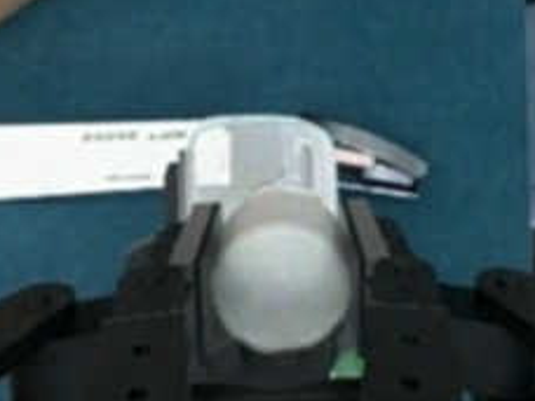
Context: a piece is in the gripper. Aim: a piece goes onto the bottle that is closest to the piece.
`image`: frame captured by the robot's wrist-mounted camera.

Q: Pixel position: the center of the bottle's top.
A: (289, 233)
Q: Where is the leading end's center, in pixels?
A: (281, 250)
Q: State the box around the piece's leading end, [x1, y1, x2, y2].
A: [217, 189, 345, 309]
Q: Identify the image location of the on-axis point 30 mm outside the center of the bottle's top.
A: (307, 262)
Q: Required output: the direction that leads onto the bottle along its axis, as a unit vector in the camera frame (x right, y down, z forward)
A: [-0.19, 0.02, 0.98]
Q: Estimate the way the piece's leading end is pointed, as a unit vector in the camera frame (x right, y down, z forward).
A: [-0.06, -0.16, 0.99]
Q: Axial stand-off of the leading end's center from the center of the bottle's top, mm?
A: Unclear at this size: roughly 14 to 32 mm. A closer look would settle it.
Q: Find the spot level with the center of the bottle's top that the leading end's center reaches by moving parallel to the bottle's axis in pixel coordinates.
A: (273, 234)
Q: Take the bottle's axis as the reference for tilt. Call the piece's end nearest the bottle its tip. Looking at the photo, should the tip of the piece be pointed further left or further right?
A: It should be pointed further left.
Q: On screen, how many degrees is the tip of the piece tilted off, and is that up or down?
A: 11°, up
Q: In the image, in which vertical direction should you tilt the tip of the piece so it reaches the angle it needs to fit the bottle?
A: Down
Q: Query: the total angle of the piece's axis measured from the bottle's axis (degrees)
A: 13
